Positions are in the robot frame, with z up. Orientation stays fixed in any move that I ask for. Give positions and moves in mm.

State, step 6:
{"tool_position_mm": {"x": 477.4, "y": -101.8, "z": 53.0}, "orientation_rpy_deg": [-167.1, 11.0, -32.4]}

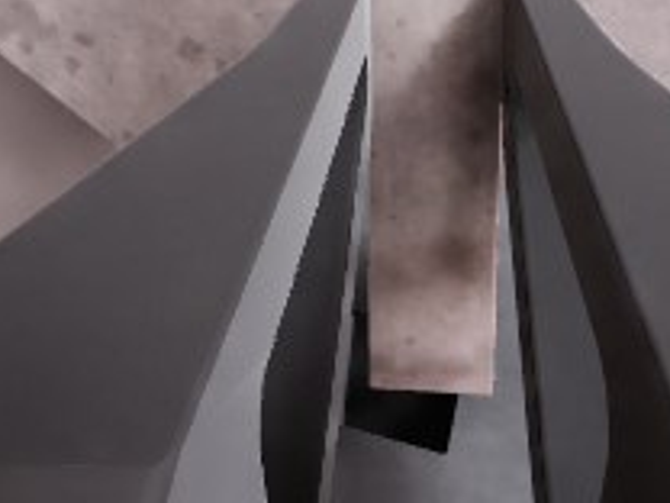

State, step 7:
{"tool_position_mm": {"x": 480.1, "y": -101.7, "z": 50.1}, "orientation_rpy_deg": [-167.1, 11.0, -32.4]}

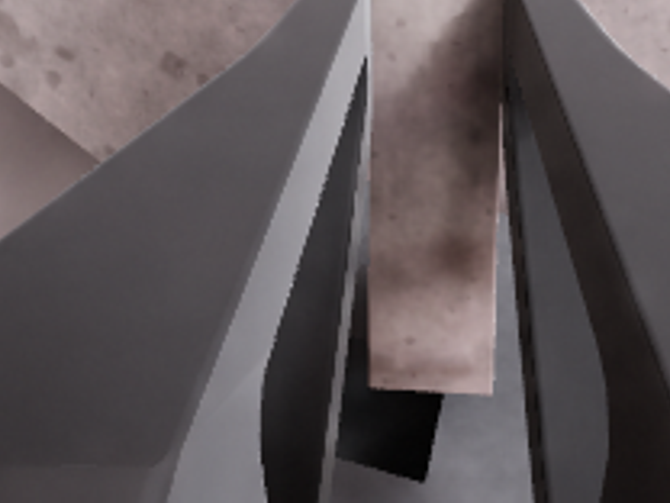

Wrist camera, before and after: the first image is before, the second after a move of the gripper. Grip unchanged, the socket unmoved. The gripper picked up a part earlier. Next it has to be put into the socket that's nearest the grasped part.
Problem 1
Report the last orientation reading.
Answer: [-167.1, 11.0, -32.4]

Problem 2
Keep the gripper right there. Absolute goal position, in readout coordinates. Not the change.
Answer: {"x": 480.1, "y": -101.7, "z": 50.1}

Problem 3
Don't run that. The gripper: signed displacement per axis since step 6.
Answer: {"x": 2.7, "y": 0.1, "z": -2.9}
